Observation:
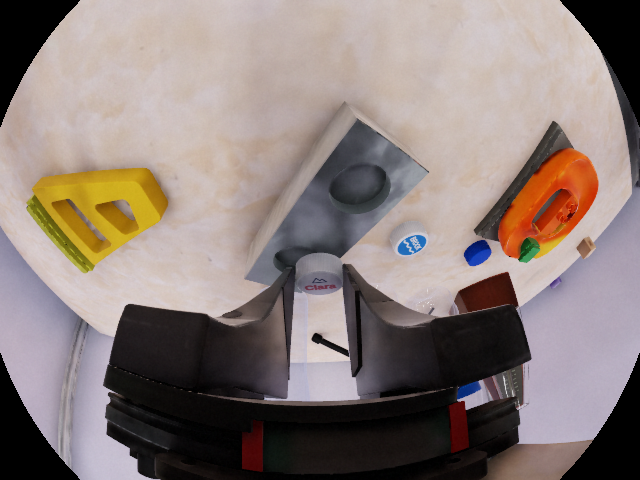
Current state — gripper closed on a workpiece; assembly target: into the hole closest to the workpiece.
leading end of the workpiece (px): x=319, y=267
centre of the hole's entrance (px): x=297, y=261
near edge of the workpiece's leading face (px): x=319, y=252
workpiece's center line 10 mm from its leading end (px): x=319, y=280
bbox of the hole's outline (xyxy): [273, 246, 321, 274]
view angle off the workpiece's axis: 56°
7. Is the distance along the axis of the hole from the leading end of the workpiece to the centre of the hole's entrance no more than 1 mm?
no
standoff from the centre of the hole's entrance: 4.1 mm
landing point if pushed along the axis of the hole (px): x=319, y=262
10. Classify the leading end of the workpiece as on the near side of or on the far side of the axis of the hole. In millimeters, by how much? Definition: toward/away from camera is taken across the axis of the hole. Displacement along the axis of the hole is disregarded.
far side, 2.2 mm
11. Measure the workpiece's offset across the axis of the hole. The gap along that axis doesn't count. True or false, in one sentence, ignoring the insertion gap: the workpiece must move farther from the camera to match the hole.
False, it must not move farther from the camera.
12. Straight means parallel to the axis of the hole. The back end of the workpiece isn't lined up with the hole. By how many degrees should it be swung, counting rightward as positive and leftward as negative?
+4°
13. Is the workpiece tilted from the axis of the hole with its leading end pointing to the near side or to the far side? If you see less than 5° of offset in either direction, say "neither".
neither
